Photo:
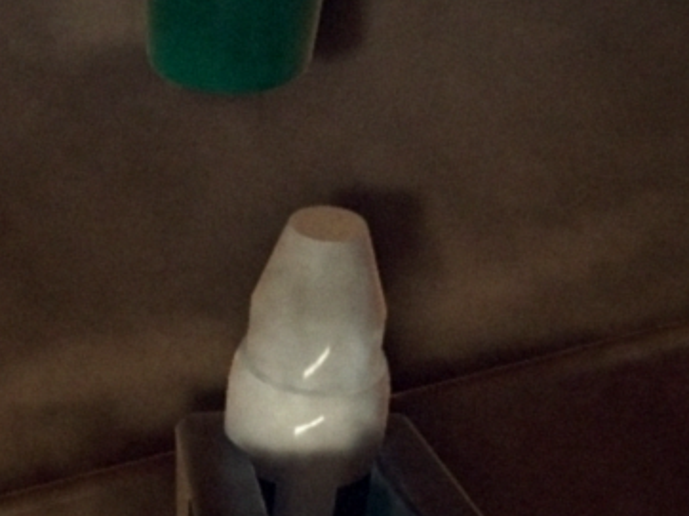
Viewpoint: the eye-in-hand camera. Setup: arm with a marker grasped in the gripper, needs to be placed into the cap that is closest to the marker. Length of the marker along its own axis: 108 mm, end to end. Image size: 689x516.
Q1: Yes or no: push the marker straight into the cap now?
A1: No. Tilt the marker's tail end 3 degrees away from the camera, pivoting on its leading end. Shift the marker 11.7 mm left and 1.8 mm away from the camera. Then push it straight in.
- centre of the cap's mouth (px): [227, 58]
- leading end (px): [328, 223]
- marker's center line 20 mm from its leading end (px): [309, 380]
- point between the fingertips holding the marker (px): [285, 487]
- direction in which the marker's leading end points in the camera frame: [-0.02, -0.85, -0.53]
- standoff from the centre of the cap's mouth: 16.9 mm
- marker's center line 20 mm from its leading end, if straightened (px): [308, 375]
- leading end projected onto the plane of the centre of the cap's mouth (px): [347, 73]
